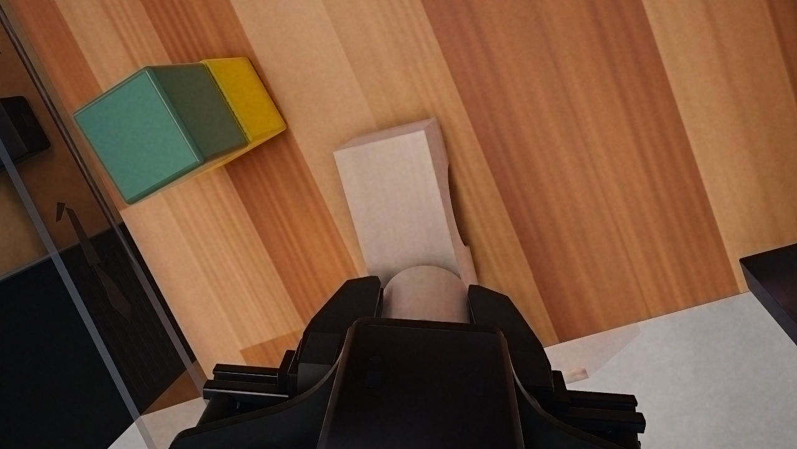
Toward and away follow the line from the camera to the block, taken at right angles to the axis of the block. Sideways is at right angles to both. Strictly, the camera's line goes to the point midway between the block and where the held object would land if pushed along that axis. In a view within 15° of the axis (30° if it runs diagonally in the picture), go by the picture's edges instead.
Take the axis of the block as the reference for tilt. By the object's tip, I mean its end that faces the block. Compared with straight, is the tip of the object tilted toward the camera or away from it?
The tip is tilted 2.7° toward the camera.
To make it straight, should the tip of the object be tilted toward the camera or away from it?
The tip should be tilted 2.7° away from the camera.
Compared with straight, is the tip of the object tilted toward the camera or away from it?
The tip is tilted 2.7° toward the camera.
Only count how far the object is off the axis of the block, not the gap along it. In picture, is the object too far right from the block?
Yes
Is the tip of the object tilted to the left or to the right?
The tip is tilted to the left.
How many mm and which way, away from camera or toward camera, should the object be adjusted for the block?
15.9 mm toward the camera.
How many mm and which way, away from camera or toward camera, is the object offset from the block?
15.9 mm away from the camera.
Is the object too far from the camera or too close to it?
Too far from the camera, by 15.9 mm.
